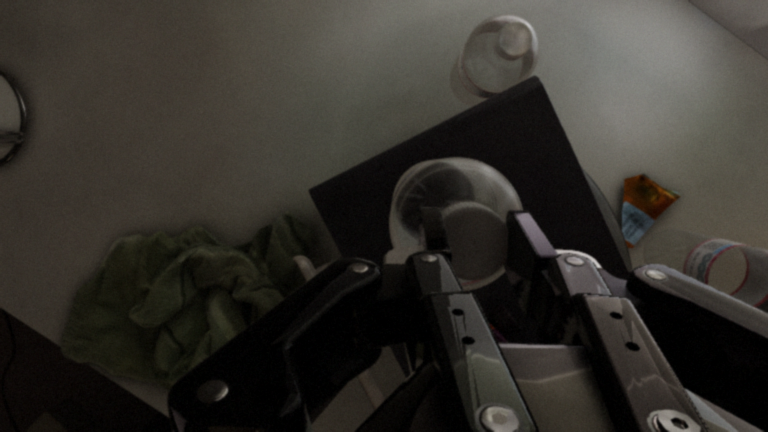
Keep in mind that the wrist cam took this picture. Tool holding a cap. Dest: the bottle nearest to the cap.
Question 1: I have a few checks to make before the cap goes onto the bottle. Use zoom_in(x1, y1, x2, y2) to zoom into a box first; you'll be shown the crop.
zoom_in(400, 170, 530, 300)
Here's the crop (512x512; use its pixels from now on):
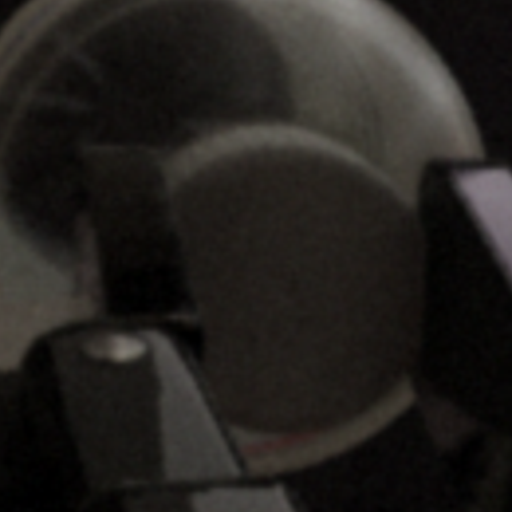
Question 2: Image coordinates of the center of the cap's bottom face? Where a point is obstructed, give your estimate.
[264, 267]
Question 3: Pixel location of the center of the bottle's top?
[262, 260]
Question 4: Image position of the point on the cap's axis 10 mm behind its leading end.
[281, 285]
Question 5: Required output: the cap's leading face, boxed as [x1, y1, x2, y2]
[121, 125, 408, 407]
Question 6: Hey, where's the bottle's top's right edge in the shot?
[403, 260]
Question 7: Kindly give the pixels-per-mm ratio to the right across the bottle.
9.8
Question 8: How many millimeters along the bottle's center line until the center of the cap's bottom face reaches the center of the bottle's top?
Unclear when looking along the axis: about 9 to 30 mm. A look from the side would settle it.
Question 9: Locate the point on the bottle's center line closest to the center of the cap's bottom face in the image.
[282, 283]
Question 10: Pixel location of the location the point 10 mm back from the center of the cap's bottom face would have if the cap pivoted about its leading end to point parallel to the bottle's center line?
[280, 286]
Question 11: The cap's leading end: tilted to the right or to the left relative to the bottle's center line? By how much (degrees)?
Left, 1°
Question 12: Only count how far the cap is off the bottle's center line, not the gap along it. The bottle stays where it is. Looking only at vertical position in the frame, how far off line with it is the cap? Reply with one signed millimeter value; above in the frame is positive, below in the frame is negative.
+1 mm
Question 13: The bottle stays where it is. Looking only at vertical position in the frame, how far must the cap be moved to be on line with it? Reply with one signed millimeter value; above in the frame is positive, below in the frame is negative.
-1 mm
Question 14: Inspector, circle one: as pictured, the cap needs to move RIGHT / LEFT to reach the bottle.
Right
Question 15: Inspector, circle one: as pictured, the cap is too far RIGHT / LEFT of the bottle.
Left
